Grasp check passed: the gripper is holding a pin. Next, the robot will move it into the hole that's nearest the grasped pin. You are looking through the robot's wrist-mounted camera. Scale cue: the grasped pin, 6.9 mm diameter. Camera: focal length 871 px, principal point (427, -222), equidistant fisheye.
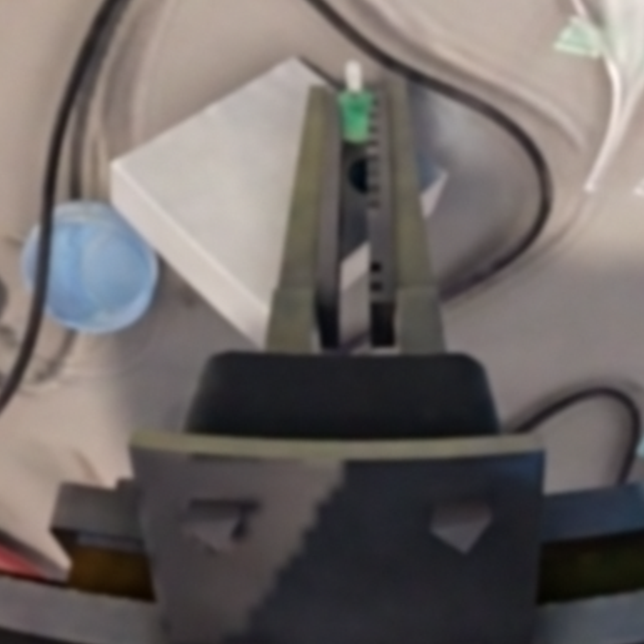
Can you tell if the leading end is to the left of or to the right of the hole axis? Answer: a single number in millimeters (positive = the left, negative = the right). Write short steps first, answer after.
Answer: Leading end at (358, 132), hole at (372, 177)
Gap along the axis ≈ 10.9 mm
Pushed straight in, it lands at (348, 166)
Its miss has a component of 26.2 px to the left
Scale that way ≈ 4.96 px/mm
Offset = 26.2 / 4.96 = 5.3 mm
Answer: +5.3
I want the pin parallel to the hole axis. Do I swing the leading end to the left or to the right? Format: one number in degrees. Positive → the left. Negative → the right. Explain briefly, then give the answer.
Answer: Leading end at (358, 132)
10 mm back along its center line: (355, 92)
If it were straight, that would be at (368, 98)
The difference has a component of 14.4 px to the left
At about 5.33 px/mm, that's 14.4 / 5.33 = 2.7 mm
Its back end leans asin(2.7 / 10) = 16° that way, so its leading end points to the right
Answer: +16
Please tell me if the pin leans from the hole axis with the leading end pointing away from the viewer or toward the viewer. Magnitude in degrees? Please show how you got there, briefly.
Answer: Leading end at (358, 132)
10 mm back along its center line: (355, 92)
If it were straight, that would be at (368, 98)
The difference has a component of 4.4 px away from the viewer
At about 3.73 px/mm, that's 4.4 / 3.73 = 1.2 mm
Its back end leans asin(1.2 / 10) = 7° that way, so its leading end points toward the viewer
Answer: 7 deg toward
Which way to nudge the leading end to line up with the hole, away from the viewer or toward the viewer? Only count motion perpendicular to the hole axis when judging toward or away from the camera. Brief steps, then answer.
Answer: Leading end at (358, 132), hole at (372, 177)
Gap along the axis ≈ 10.9 mm
Pushed straight in, it lands at (348, 166)
Its miss has a component of 3.9 px away from the viewer
Scale that way ≈ 3.7 px/mm
Offset = 3.9 / 3.7 = 1.1 mm
Answer: toward
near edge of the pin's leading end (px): (354, 143)
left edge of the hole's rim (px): (352, 171)
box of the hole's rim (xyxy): [352, 161, 392, 193]
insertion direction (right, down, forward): [-0.23, 0.88, 0.41]
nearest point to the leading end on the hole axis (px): (383, 144)
